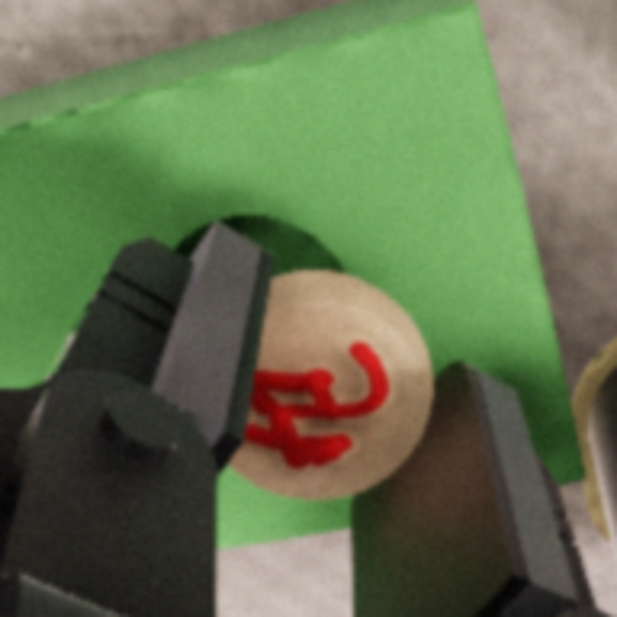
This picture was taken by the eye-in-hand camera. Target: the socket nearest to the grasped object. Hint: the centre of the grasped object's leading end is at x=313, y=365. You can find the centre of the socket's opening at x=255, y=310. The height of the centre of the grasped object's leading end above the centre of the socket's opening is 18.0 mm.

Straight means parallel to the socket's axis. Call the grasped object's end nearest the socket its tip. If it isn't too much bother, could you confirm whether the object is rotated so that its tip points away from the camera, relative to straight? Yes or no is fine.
Yes
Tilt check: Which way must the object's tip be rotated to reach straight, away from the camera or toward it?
The tip must be rotated 4° toward the camera.
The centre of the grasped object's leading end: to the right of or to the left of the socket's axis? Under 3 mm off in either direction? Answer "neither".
right
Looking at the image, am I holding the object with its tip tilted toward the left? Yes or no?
Yes
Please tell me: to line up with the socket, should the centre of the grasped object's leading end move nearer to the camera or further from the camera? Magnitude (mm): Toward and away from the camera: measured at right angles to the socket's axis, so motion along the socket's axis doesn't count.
further, 4 mm
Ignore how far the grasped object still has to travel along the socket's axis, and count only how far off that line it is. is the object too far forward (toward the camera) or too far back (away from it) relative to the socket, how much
too far forward, 4 mm
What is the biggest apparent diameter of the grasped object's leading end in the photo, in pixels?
215 px
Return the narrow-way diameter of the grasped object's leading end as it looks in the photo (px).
191 px
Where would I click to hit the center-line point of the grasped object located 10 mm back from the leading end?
x=315, y=408
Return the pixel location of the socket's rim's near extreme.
x=278, y=219
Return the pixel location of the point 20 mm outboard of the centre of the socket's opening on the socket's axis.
x=228, y=387
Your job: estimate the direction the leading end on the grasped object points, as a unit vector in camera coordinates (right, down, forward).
[-0.03, -0.20, 0.98]
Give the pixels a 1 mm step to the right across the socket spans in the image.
7.9
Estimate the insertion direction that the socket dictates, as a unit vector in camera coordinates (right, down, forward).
[0.07, -0.25, 0.97]
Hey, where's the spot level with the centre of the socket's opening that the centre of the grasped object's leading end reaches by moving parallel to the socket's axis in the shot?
x=327, y=297
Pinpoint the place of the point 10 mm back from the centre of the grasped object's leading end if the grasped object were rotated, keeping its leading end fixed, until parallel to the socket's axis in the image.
x=304, y=412
